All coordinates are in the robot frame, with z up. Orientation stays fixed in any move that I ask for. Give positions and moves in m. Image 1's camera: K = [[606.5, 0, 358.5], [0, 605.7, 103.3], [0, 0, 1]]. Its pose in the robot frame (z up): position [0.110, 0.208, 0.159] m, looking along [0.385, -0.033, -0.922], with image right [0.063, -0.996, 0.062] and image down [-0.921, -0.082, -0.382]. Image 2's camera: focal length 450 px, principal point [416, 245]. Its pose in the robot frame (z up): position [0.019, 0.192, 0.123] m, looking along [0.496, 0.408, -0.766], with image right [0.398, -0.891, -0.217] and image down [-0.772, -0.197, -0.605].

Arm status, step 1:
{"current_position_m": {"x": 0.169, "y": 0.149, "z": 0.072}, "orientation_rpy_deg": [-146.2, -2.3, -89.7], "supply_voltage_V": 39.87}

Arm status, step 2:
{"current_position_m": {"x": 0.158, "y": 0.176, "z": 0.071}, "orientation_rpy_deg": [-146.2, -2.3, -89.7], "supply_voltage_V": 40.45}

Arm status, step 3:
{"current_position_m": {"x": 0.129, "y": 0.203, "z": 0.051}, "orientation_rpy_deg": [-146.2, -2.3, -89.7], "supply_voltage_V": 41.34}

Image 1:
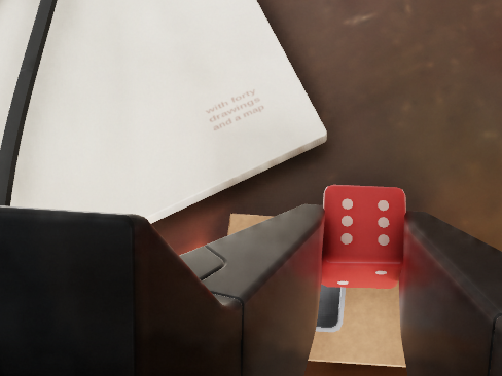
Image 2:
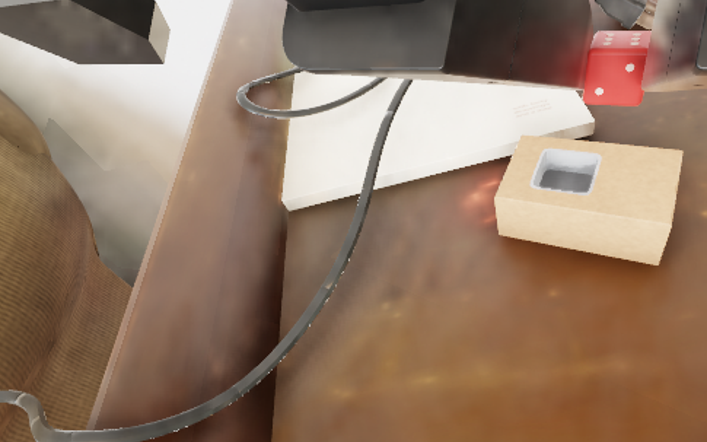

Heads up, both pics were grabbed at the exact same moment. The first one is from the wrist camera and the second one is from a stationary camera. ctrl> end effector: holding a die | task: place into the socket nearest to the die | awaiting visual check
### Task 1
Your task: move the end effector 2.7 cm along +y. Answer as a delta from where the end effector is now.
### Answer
{"x": 0.000, "y": 0.027, "z": 0.000}
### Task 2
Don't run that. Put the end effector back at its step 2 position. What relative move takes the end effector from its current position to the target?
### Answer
{"x": 0.029, "y": -0.027, "z": 0.020}
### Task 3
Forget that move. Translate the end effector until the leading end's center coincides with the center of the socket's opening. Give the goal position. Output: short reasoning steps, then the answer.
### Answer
Now at {"x": 0.129, "y": 0.203, "z": 0.051}
Move by {"x": -0.004, "y": 0.010, "z": -0.025}
x: 0.129 - 0.004 = 0.125
y: 0.203 + 0.010 = 0.213
z: 0.051 - 0.025 = 0.026
Answer: {"x": 0.125, "y": 0.213, "z": 0.026}
